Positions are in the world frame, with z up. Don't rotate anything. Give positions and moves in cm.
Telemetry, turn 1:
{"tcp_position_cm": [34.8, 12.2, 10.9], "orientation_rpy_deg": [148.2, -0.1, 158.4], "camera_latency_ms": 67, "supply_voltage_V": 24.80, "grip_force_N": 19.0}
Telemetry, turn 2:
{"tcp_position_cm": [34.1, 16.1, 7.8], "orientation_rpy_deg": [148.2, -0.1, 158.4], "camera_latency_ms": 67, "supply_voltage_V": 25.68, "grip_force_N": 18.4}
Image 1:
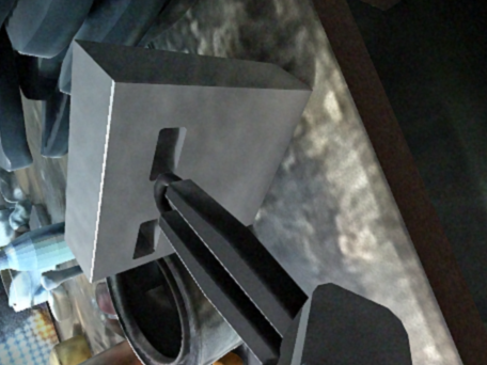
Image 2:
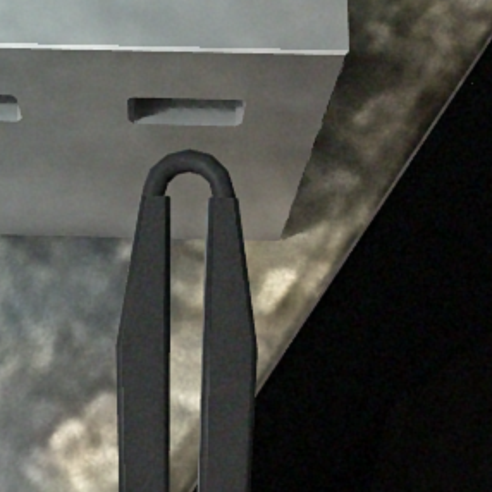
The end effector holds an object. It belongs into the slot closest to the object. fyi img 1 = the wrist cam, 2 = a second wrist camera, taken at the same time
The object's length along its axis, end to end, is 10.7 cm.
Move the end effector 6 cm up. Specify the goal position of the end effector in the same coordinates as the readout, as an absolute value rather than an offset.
[34.1, 16.1, 13.8]
